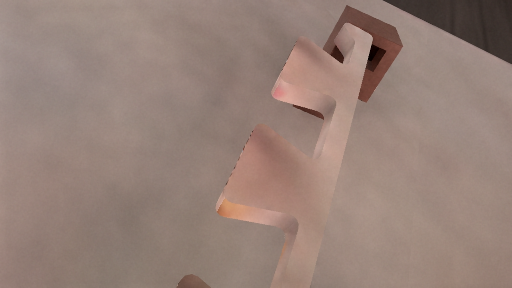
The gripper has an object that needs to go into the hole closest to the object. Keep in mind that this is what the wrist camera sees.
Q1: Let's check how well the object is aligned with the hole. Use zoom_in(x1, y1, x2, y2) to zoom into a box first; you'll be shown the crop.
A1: zoom_in(270, 0, 430, 160)
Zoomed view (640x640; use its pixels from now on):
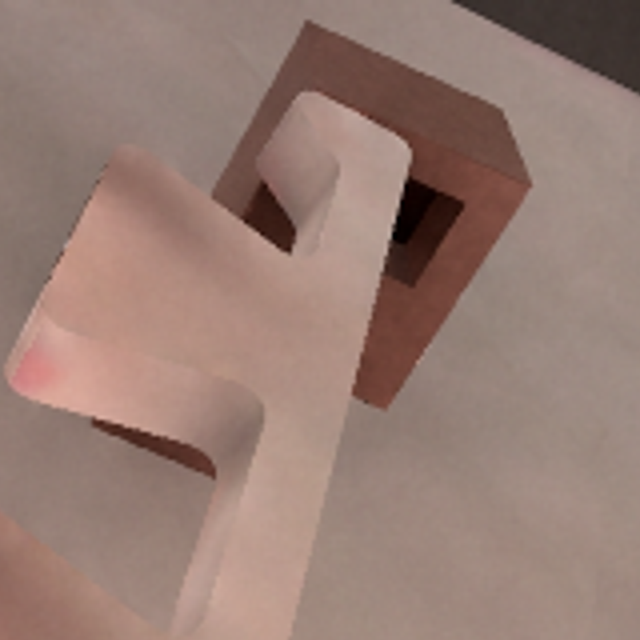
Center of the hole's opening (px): (377, 218)
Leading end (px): (336, 146)
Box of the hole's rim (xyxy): [290, 146, 466, 288]
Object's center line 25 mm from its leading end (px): (291, 290)
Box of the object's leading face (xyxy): [263, 84, 412, 204]
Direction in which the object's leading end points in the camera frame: [0.33, -0.71, 0.62]
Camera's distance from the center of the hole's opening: 17.8 cm
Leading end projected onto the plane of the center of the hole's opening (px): (333, 118)
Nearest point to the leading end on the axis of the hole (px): (382, 250)
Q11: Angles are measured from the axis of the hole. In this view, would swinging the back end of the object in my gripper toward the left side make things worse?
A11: Yes
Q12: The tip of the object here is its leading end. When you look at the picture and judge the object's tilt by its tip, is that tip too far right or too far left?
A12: The tip is too far right.
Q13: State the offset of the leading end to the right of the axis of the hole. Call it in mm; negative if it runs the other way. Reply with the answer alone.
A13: -3.2
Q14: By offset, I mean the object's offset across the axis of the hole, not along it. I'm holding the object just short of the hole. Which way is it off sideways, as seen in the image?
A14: Left.
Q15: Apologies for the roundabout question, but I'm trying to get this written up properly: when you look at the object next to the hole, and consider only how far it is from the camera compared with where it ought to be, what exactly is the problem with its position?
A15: It's too close to the camera
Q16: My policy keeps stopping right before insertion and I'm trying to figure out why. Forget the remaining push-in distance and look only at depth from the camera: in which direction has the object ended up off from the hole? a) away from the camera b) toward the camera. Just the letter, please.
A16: b
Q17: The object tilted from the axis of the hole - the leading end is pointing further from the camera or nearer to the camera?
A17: Nearer
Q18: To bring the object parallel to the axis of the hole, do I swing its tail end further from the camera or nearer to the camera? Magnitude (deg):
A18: 10.5° nearer
